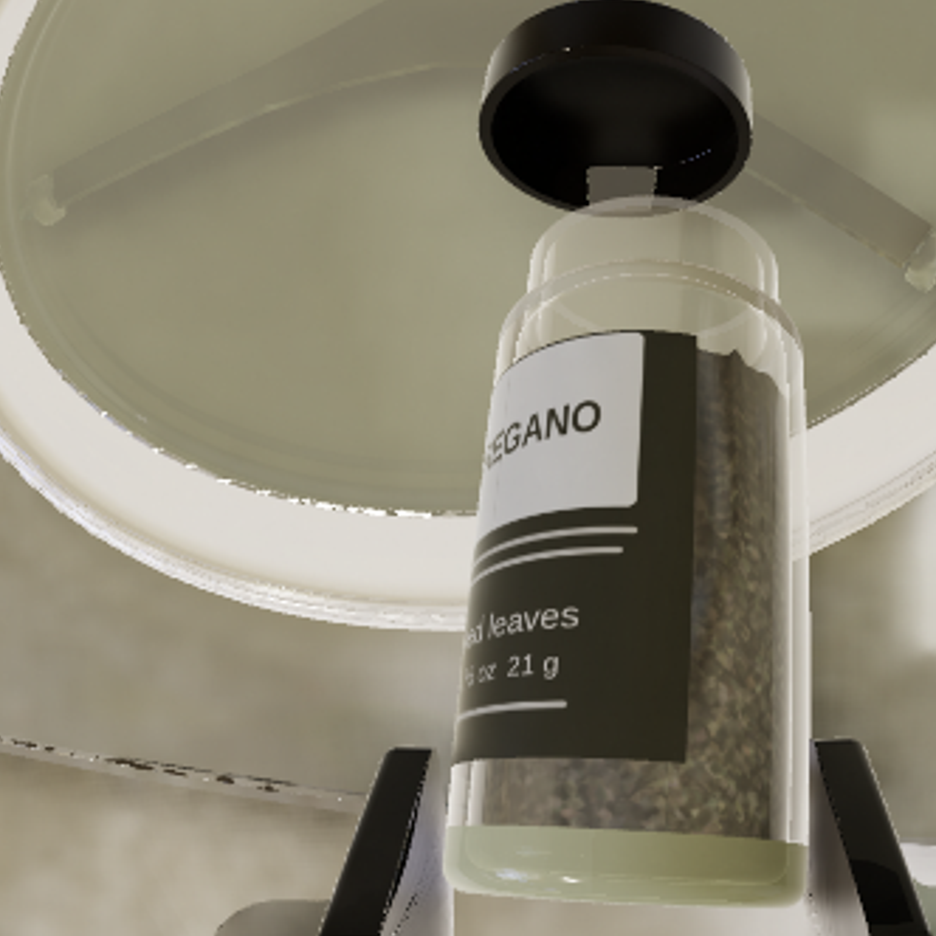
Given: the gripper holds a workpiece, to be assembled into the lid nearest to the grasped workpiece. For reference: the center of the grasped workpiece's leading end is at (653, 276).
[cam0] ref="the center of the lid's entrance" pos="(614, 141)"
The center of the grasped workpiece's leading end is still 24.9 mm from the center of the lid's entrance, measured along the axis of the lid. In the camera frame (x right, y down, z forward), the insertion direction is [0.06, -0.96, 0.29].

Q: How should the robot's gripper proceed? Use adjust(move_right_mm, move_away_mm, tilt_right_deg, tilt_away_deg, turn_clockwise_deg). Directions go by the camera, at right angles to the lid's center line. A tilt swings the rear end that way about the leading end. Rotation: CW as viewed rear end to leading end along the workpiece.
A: adjust(-7.4, -1.9, 0, 5, 0)
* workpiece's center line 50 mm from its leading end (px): (640, 591)
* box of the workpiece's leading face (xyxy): [531, 196, 776, 342]
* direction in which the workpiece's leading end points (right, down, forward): [0.06, -0.93, 0.36]
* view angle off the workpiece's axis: 53.3°
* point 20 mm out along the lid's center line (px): (607, 240)
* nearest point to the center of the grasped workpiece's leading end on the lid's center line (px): (605, 267)
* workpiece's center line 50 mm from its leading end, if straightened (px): (637, 599)
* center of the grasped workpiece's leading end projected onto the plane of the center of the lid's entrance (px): (659, 151)
